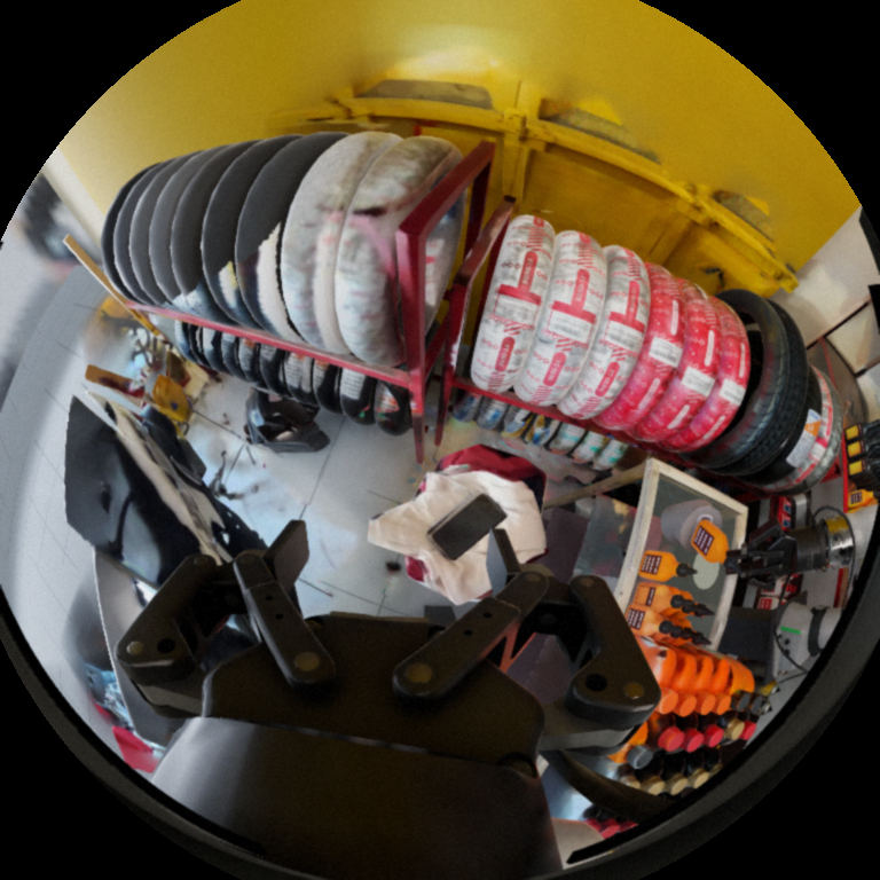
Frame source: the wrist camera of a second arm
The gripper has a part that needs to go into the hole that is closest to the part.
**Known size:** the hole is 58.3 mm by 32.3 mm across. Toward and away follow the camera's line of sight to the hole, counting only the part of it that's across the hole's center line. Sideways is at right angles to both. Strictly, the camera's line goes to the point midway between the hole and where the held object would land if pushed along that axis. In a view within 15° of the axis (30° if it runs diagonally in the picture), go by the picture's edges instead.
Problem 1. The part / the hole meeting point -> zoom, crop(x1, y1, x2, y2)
crop(660, 490, 780, 610)
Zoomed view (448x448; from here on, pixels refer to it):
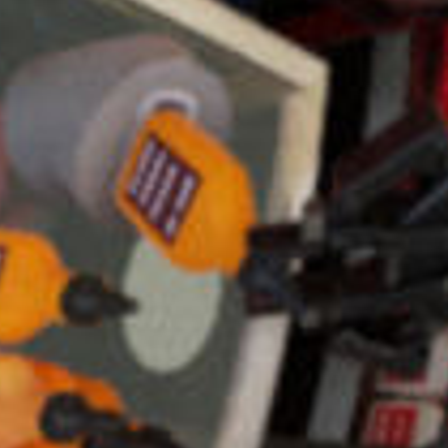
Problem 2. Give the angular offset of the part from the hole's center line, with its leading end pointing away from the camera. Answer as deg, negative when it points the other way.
-3
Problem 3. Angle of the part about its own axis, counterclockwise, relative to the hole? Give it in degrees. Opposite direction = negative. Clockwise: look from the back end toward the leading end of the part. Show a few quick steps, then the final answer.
Across its leading end, its midline runs from (129, 203) to (168, 111)
Matched to the hole, that would run from (134, 203) to (163, 111)
So it's rolled about 7° clockwise
Final answer: -7
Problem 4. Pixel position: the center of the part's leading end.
(149, 158)
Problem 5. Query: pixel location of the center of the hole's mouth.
(156, 150)
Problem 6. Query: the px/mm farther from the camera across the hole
1.4
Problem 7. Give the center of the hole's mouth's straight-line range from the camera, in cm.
72.9 cm
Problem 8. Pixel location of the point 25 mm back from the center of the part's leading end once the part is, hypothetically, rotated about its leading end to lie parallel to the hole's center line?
(167, 180)
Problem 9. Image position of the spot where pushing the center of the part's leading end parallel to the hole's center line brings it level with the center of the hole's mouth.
(146, 154)
